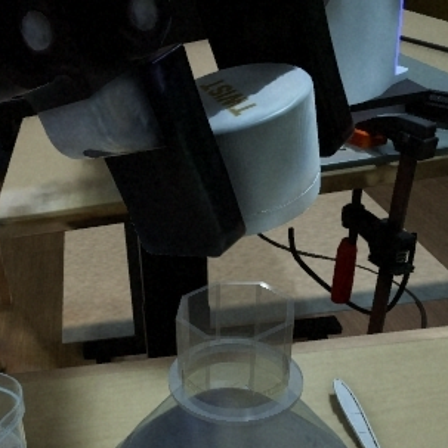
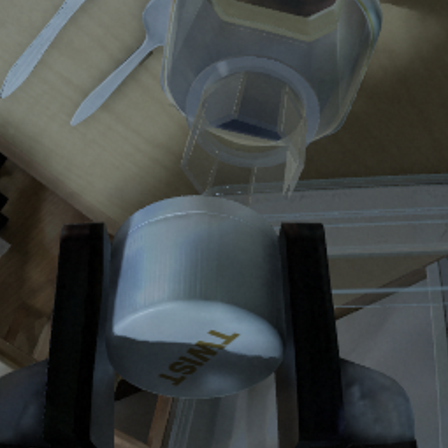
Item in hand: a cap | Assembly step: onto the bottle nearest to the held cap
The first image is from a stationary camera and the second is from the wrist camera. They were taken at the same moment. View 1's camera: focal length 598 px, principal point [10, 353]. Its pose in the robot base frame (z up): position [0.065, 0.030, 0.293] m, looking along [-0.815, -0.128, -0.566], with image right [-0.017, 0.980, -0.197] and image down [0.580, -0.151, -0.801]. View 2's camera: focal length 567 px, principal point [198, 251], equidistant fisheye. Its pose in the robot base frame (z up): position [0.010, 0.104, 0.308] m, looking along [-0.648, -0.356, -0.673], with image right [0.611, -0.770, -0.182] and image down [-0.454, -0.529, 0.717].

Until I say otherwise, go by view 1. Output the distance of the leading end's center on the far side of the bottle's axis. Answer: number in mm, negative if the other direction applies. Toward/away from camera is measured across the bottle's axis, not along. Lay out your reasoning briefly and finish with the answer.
View 1: leading end at [237, 194], bottle at [234, 308]
View 2: leading end at [195, 259], bottle at [240, 166]
Let g be the gap along the axis, d the offset away from view 1's camera, and s the offset to the right in view 1
s ≈ 0.3 mm
In view 1 it looks 24.3 mm out along the axis: 0.84 g + 0.54 d = 24.3
In view 2 it looks -4.7 mm across the axis (right is positive): -0.75 d - 0.67 s = -4.7
Solving: g = 25.1 mm, d = 6.0 mm
=> 6.0
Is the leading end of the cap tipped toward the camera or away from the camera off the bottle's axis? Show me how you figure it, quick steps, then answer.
If it were straight, the cap would be seen about 67° from end-on
It's seen about 59° from end-on
Its tail end leans 67 - 59 = 8° toward the camera, so its leading end points away from the camera
=> Away
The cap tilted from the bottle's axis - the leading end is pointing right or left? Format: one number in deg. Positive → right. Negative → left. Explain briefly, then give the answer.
Leading end at [237, 194]
20 mm back along its center line: [228, 103]
If it were straight, that would be at [239, 96]
The difference has a component of 11.5 px left
At about 5.58 px/mm, that's 11.5 / 5.58 = 2.1 mm
Its tail end leans asin(2.1 / 20) = 6° that way, so its leading end points right
=> 6
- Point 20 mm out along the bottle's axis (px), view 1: [235, 228]
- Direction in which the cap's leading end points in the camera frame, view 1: [0.33, 0.71, 0.63]
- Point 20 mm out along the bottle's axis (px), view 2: [227, 231]
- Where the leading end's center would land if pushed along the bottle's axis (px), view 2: [216, 175]
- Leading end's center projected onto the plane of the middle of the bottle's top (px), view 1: [236, 294]
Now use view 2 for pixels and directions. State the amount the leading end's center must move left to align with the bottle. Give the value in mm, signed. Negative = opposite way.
-4.6
